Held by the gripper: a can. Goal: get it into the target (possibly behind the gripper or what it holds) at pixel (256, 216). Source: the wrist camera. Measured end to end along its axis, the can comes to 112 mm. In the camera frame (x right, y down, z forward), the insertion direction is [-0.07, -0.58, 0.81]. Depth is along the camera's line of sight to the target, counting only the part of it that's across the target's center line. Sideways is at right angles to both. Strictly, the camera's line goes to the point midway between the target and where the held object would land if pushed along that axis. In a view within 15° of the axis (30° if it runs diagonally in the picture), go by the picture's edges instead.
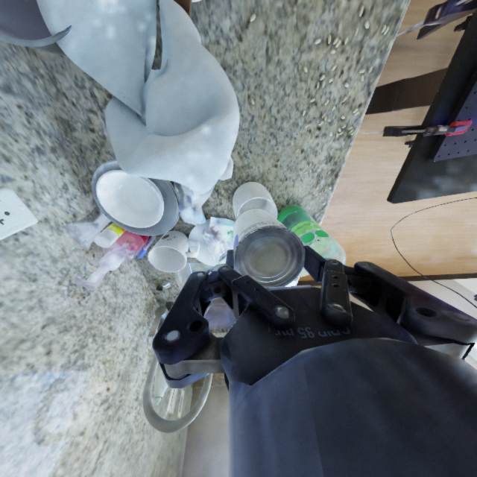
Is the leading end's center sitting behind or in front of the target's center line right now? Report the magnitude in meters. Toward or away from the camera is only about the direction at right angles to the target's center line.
Can't tell exactly from this view: somewhere between 0.0170 m in front and 0.0060 m in front. A closer look or another angle would help.
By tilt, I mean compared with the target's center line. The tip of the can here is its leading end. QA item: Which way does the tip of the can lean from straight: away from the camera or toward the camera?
The tip leans 15° away from the camera.
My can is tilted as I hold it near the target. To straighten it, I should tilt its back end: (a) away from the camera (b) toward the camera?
a
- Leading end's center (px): (254, 229)
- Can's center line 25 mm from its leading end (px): (256, 234)
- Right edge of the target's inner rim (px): (275, 210)
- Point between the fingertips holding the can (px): (266, 252)
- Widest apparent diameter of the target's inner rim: 39 px
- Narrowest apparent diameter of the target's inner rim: 34 px
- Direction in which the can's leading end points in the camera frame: [-0.03, -0.35, 0.94]
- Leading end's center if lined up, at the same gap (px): (263, 233)
